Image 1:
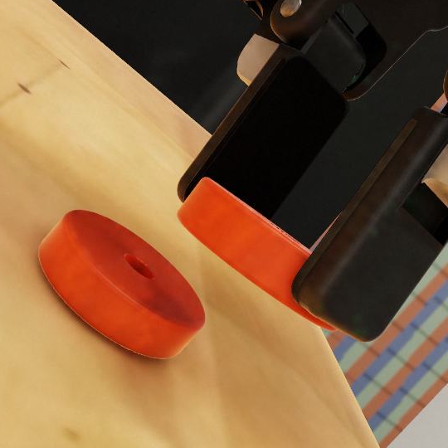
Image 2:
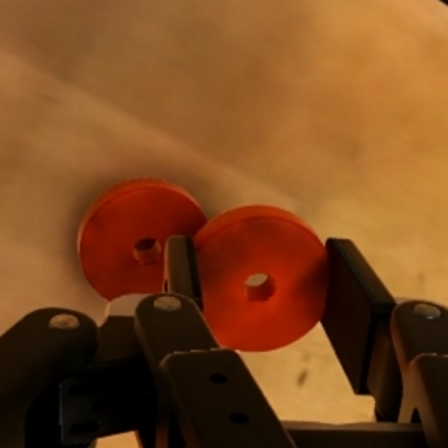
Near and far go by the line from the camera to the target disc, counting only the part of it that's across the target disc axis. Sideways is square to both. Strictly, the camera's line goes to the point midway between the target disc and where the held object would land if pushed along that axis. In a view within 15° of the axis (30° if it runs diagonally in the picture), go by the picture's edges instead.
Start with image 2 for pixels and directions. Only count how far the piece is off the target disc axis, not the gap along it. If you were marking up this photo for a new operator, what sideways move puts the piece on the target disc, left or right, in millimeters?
Left, 22 mm

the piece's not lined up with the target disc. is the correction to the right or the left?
to the left

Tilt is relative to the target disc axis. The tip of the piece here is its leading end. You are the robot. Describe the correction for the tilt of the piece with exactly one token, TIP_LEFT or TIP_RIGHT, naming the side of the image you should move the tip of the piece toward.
TIP_LEFT

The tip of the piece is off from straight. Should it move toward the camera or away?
toward

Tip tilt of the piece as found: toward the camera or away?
As found, the tip is tilted 5° away from the camera.
